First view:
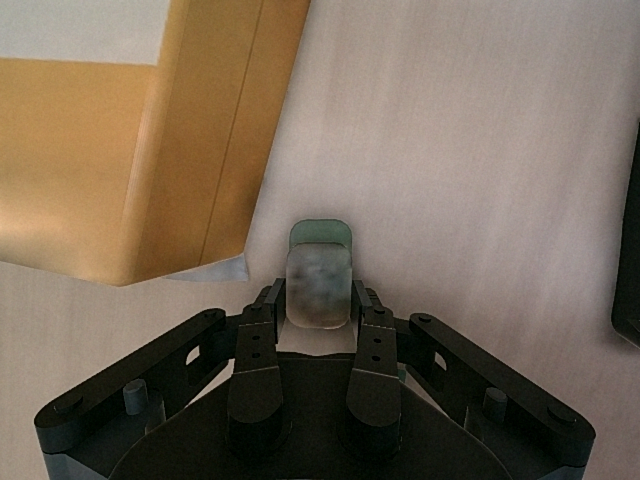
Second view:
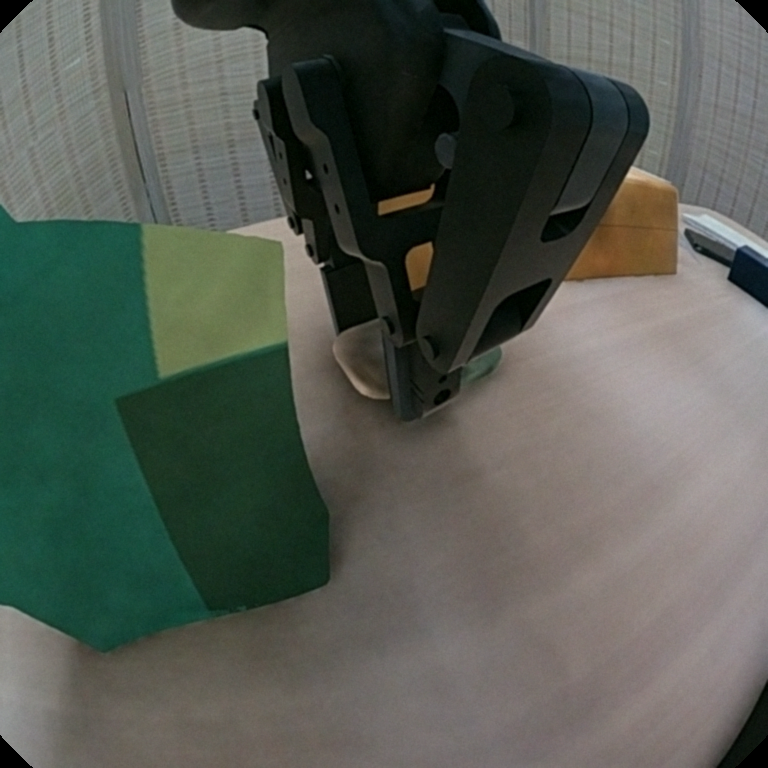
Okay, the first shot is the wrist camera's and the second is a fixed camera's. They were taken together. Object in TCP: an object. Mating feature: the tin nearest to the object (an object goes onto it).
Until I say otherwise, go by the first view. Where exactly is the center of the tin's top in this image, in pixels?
(319, 262)

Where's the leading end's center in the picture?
(318, 284)

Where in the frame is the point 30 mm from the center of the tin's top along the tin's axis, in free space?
(318, 275)

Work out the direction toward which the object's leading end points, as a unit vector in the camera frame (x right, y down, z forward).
[0.01, -0.13, 0.99]

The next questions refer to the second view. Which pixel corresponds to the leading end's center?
(407, 348)

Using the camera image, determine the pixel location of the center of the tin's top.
(434, 349)

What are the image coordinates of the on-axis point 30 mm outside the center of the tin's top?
(437, 284)

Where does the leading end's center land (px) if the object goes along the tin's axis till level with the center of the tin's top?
(407, 359)

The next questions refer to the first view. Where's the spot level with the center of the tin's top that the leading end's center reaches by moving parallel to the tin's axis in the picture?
(318, 281)

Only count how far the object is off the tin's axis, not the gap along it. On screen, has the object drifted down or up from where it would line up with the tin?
Down

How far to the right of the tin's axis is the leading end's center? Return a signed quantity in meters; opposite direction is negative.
-0.001

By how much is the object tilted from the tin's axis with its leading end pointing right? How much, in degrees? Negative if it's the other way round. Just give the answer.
-1
